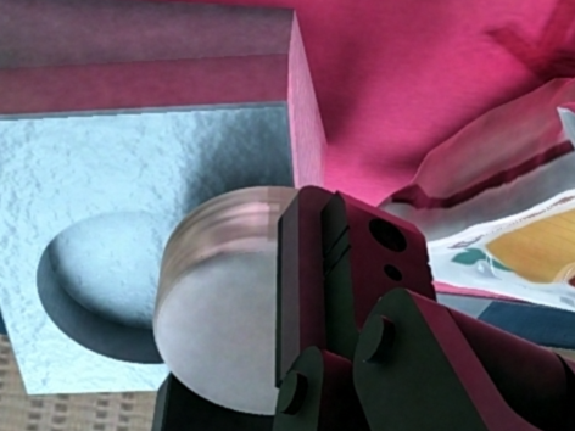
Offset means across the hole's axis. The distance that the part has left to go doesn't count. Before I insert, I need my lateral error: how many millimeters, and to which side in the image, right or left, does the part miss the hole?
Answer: 24.5 mm, right
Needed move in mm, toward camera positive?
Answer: -18.2 mm
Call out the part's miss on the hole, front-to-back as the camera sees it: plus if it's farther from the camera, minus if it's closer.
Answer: -18.2 mm
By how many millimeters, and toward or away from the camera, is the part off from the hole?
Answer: 18.2 mm toward the camera.
